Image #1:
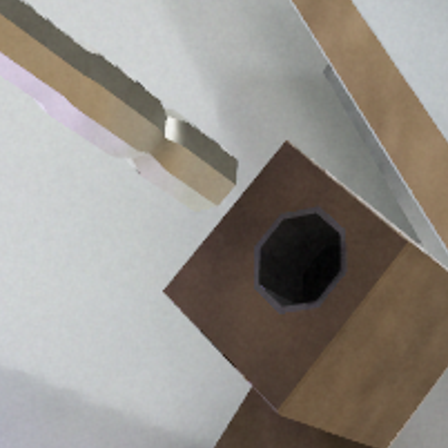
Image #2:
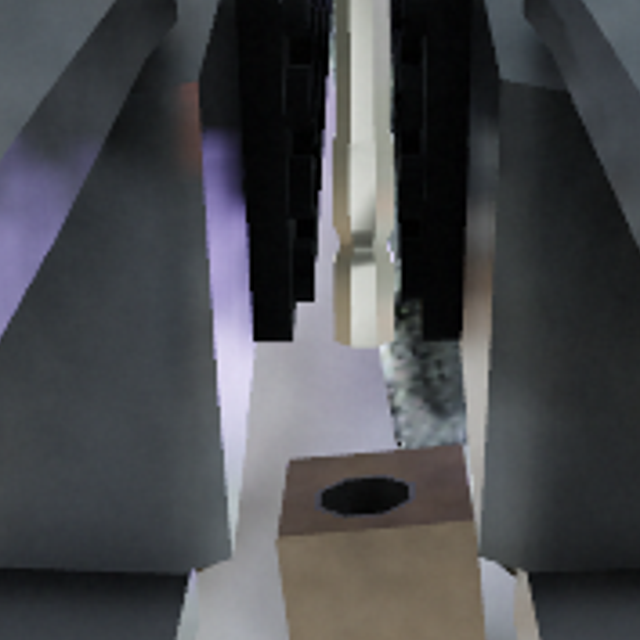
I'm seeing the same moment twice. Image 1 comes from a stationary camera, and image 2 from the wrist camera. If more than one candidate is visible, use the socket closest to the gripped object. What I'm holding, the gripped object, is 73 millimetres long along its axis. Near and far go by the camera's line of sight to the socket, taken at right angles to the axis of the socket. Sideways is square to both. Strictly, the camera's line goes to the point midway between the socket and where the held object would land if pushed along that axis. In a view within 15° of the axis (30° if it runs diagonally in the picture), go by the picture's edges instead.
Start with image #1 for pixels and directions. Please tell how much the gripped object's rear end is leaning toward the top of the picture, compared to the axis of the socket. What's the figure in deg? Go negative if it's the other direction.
2

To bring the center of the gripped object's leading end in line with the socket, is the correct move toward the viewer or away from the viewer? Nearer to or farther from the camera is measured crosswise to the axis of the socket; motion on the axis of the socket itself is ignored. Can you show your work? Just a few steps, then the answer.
Image #1: leading end at (209, 179), socket at (299, 259)
Image #2: leading end at (364, 337), socket at (364, 496)
Let g be the gap along the axis, d the offset away from image #1's camera, and s the offset downward in image #1
s ≈ -1.8 mm
In image #1 it looks 10.8 mm out along the axis: 0.52 g + 0.85 d + 0.01 s = 10.8
In image #2 it looks 15.9 mm out along the axis: 0.91 g + 0.04 d + 0.41 s = 15.9
Solving: g = 18.2 mm, d = 1.6 mm
=> Toward

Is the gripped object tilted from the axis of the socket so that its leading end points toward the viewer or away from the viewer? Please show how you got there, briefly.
Leading end at (209, 179)
20 mm back along its center line: (67, 77)
If it were straight, that would be at (75, 92)
The difference has a component of 16.4 px away from the viewer
At about 9.26 px/mm, that's 16.4 / 9.26 = 1.8 mm
Its rear end leans asin(1.8 / 20) = 5° that way, so its leading end points toward the viewer
=> Toward

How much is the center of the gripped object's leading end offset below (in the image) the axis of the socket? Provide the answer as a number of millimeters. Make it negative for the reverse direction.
-1.8

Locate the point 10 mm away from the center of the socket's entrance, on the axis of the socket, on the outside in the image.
(252, 230)

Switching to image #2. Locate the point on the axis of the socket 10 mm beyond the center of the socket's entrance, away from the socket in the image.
(354, 408)

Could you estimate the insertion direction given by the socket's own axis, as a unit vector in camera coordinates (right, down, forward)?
[0.10, 0.98, 0.15]

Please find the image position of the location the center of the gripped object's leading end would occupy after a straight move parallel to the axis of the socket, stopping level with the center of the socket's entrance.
(381, 500)

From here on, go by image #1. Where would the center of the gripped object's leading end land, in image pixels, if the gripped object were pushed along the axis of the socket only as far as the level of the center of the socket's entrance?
(298, 236)

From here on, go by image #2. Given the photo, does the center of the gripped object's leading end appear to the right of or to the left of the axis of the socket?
Right

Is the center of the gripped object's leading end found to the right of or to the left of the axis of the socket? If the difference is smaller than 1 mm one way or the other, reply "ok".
Right

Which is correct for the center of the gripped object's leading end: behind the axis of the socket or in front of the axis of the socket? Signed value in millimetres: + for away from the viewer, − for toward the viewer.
-1.7

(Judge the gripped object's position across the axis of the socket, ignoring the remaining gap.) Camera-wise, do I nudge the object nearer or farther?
farther
